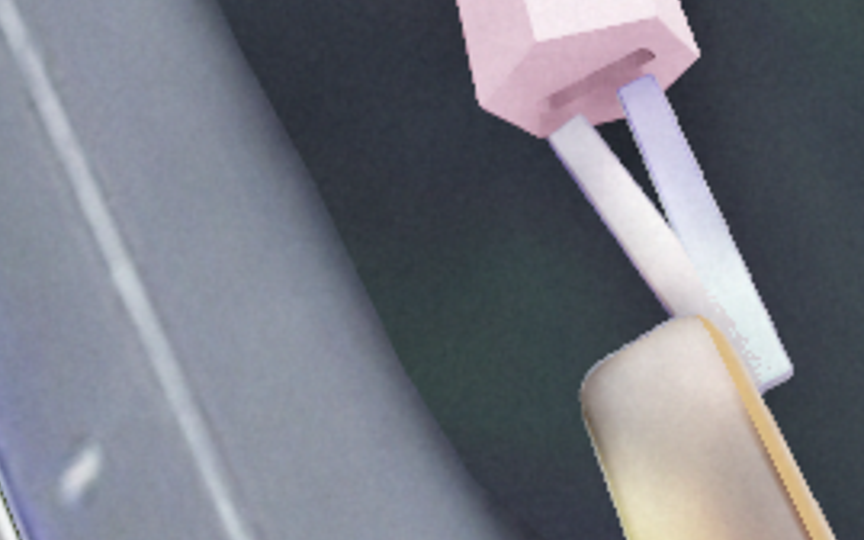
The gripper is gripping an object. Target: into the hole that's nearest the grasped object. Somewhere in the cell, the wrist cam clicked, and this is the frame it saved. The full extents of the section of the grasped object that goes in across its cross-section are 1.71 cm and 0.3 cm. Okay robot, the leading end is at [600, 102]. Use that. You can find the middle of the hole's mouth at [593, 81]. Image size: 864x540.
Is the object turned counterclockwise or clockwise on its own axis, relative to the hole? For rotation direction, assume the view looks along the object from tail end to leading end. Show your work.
Across its leading end, its midline runs from [546, 133] to [653, 72]
Matched to the hole, that would run from [551, 138] to [649, 67]
So it's rolled about 11° clockwise
So: Clockwise
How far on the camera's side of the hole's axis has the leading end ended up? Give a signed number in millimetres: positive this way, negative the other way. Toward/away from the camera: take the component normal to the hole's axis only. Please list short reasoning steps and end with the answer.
Leading end at [600, 102], hole at [593, 81]
Gap along the axis ≈ 3.3 mm
Pushed straight in, it lands at [594, 82]
Its miss has a component of 1.4 px farther from the camera
Scale that way ≈ 3.33 px/mm
Offset = 1.4 / 3.33 = 0.4 mm
So: -0.4
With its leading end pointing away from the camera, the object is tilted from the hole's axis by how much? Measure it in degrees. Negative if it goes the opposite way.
+10
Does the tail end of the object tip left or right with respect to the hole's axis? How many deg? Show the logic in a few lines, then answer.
Leading end at [600, 102]
50 mm back along its center line: [785, 479]
If it were straight, that would be at [726, 519]
The difference has a component of 65.8 px right
At about 9.92 px/mm, that's 65.8 / 9.92 = 6.6 mm
Its tail end leans asin(6.6 / 50) = 8° that way, so its leading end points left
So: Right, 8°
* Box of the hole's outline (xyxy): [529, 45, 658, 114]
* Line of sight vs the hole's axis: 62°
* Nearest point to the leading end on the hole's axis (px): [599, 101]
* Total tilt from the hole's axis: 12°
